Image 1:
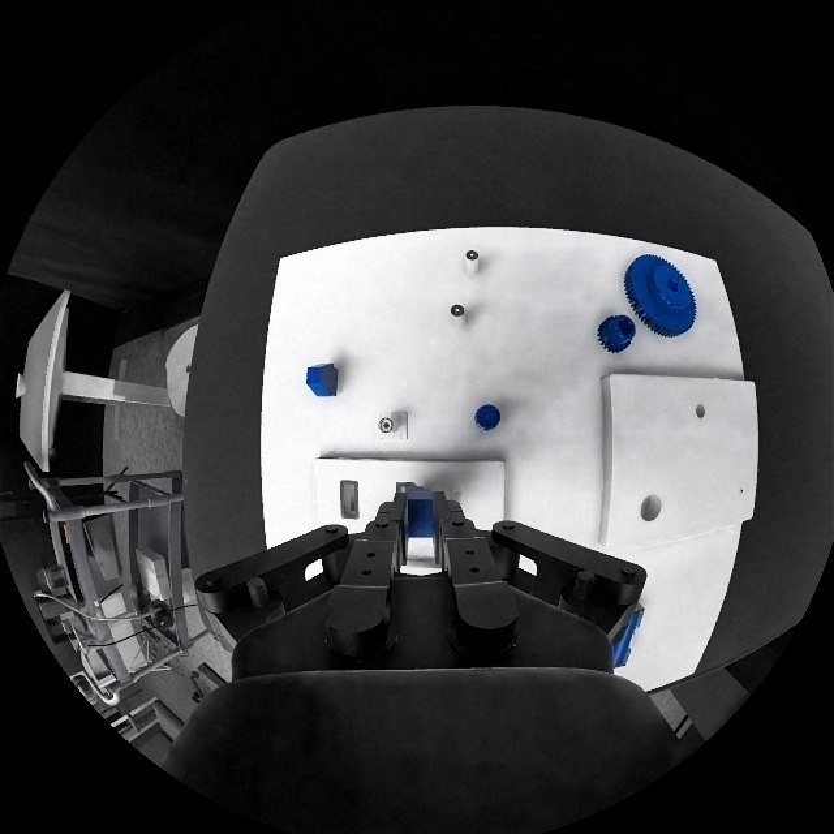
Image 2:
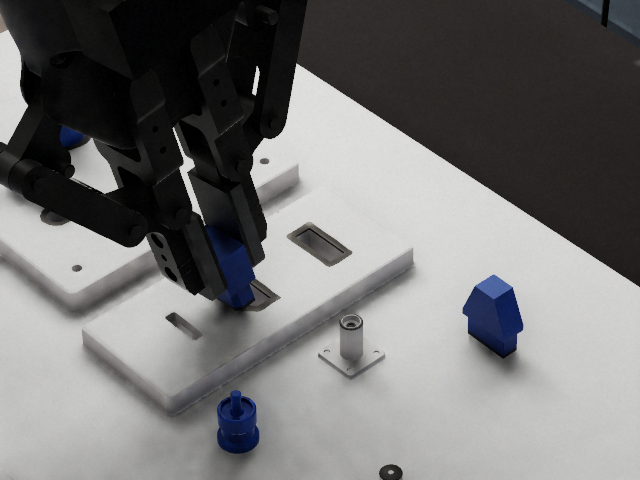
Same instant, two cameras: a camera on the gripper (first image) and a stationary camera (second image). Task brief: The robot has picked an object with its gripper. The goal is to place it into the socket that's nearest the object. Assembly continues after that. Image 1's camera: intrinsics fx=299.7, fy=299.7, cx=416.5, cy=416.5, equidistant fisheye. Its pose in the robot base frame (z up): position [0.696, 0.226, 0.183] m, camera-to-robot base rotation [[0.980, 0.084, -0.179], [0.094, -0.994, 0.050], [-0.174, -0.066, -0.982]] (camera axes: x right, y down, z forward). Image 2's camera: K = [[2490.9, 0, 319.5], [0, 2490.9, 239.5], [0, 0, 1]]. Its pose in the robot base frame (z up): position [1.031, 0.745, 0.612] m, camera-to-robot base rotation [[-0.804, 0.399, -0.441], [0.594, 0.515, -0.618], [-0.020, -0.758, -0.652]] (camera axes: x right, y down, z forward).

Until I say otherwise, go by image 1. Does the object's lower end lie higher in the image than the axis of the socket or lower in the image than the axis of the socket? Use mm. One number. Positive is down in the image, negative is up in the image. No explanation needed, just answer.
-2.5
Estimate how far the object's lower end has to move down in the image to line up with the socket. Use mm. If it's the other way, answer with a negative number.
2.5
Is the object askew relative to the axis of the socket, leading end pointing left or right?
Left
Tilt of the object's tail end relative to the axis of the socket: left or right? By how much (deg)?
Right, 10 deg
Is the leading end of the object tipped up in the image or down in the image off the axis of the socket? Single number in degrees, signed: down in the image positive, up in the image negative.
-9
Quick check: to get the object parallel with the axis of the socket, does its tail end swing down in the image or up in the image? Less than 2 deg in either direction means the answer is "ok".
Up
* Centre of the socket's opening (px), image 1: (408, 502)
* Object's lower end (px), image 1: (419, 500)
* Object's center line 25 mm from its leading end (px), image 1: (420, 518)
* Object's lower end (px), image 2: (233, 297)
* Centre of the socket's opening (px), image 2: (243, 291)
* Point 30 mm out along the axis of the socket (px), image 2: (240, 227)
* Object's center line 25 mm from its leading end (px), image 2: (213, 246)
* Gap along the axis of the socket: 2.8 mm
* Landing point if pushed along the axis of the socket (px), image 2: (233, 303)
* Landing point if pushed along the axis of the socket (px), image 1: (420, 499)
